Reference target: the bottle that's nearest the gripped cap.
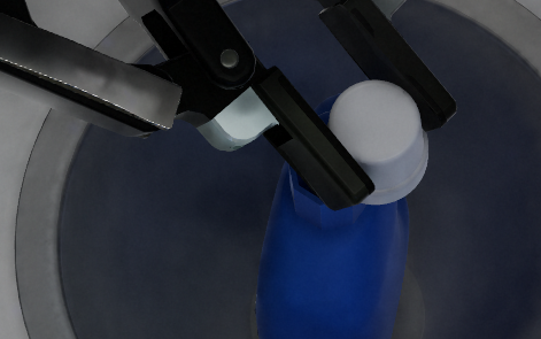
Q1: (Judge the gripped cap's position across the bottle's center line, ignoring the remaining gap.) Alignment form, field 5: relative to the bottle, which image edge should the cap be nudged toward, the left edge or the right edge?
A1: Left edge

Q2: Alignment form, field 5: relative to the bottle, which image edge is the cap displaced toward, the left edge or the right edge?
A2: Right edge
